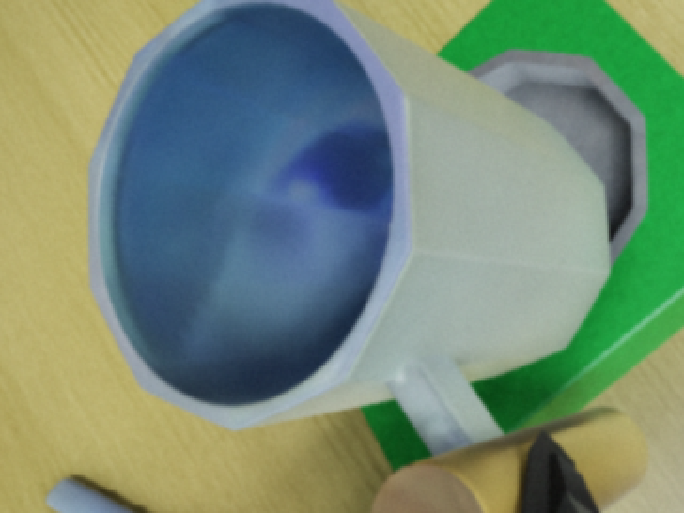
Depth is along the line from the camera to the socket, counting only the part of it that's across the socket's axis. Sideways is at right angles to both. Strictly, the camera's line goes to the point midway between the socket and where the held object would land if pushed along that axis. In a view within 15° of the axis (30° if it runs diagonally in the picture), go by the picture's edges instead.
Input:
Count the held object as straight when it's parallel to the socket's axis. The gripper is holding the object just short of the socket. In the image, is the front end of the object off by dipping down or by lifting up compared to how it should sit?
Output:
up
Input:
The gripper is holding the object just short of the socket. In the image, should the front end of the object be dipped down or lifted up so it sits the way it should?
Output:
down
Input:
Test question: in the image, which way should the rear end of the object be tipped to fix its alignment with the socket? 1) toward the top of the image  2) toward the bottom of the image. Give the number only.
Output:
1
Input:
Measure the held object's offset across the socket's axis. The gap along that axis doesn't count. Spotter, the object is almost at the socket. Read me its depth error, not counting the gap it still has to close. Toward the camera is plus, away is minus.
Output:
+11.7 mm
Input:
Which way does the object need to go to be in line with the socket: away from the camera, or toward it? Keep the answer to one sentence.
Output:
It needs to go away from the camera.
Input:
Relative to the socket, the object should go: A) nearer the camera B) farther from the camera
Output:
B
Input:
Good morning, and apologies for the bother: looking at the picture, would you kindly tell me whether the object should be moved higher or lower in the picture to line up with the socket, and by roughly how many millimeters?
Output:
Higher, by 19.2 mm
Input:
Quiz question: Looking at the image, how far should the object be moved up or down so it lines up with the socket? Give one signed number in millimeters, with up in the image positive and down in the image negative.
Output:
+19.2 mm
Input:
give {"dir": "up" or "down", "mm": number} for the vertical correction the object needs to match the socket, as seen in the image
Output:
{"dir": "up", "mm": 19.2}
